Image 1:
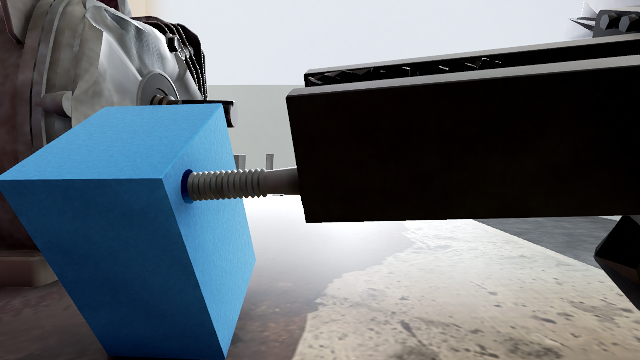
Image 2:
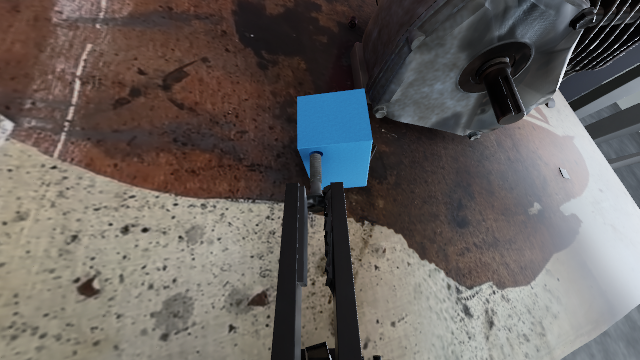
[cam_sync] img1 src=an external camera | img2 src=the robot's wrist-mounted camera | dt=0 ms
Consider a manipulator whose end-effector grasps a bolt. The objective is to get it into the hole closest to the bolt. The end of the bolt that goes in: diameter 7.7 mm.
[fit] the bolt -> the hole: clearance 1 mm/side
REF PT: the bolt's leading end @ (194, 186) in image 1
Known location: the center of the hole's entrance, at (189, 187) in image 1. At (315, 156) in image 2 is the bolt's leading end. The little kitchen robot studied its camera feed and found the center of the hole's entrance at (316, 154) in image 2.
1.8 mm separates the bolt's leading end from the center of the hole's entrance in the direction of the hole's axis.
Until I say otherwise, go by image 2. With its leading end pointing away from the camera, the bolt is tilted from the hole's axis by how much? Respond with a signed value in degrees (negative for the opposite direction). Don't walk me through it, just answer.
4

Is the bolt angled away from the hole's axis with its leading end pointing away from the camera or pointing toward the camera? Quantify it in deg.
Away, 4°

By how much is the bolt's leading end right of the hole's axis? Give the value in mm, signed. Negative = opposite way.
-0.5

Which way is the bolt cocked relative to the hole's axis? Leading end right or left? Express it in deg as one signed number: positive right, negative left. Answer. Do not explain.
1

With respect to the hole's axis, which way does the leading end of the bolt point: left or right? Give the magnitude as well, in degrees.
Right, 1°
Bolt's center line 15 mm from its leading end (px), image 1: (248, 183)
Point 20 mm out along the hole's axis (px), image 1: (261, 186)
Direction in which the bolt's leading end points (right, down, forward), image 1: [-0.99, 0.06, 0.14]
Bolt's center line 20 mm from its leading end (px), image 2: (315, 183)
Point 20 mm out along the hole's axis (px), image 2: (317, 182)
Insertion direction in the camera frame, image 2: [-0.04, -0.91, 0.41]
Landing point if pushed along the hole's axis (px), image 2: (315, 154)
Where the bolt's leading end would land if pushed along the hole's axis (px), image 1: (188, 186)
